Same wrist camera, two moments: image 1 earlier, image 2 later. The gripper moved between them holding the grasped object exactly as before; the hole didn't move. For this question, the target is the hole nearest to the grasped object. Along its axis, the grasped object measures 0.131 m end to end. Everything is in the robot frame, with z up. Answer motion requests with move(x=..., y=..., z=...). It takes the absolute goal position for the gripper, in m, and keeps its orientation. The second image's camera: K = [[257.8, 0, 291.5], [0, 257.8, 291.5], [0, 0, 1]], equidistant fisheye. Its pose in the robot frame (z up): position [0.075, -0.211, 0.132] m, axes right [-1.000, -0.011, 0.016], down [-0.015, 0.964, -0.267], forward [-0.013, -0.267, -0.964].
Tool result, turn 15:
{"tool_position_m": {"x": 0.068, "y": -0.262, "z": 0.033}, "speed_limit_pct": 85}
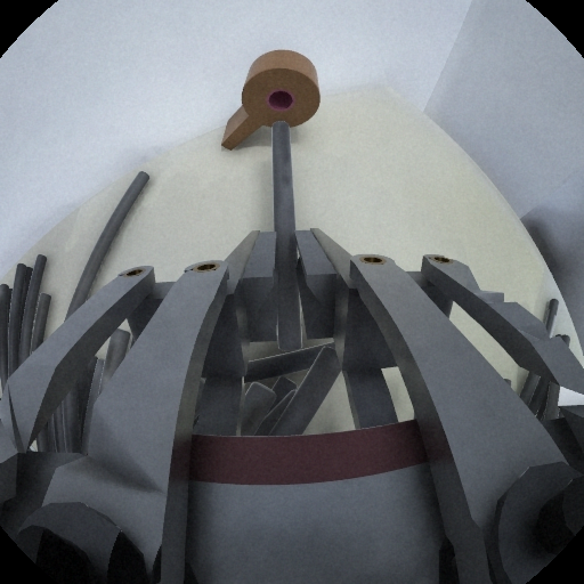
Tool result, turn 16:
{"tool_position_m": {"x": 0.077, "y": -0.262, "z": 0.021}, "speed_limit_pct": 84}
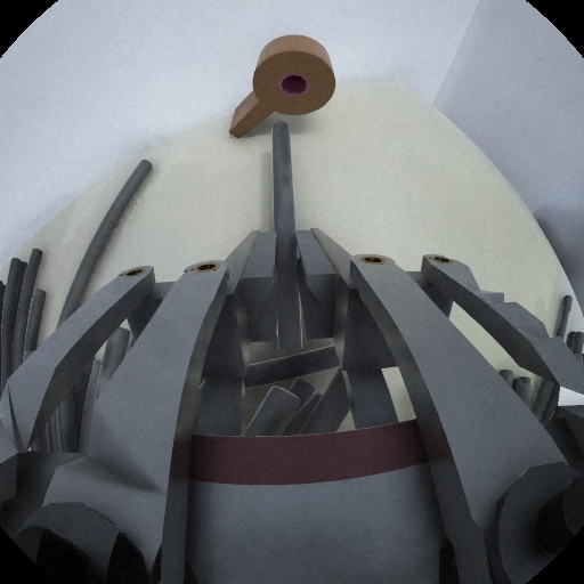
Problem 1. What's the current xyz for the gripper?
{"x": 0.077, "y": -0.262, "z": 0.021}
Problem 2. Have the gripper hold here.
move(x=0.077, y=-0.262, z=0.021)
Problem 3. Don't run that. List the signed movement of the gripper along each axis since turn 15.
{"x": 0.009, "y": 0.000, "z": -0.012}
